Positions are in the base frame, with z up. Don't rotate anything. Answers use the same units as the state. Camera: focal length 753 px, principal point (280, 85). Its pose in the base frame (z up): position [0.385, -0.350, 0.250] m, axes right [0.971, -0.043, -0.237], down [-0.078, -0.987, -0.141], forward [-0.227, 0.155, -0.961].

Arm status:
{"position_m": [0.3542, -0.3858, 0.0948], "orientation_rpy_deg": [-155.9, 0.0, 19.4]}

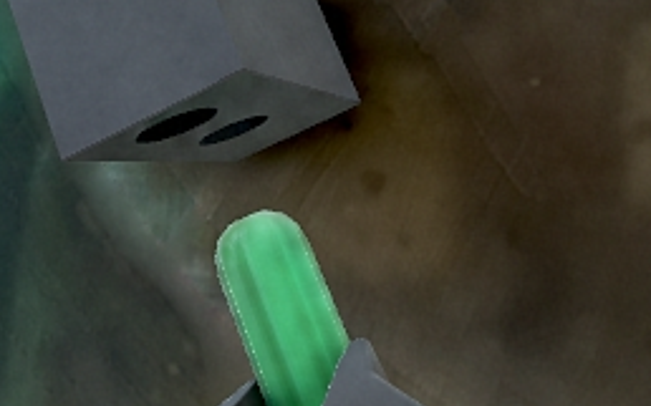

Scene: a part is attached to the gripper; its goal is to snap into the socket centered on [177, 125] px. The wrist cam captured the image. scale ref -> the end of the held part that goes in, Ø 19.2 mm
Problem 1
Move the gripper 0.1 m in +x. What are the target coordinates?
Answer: [0.4542, -0.3858, 0.0948]
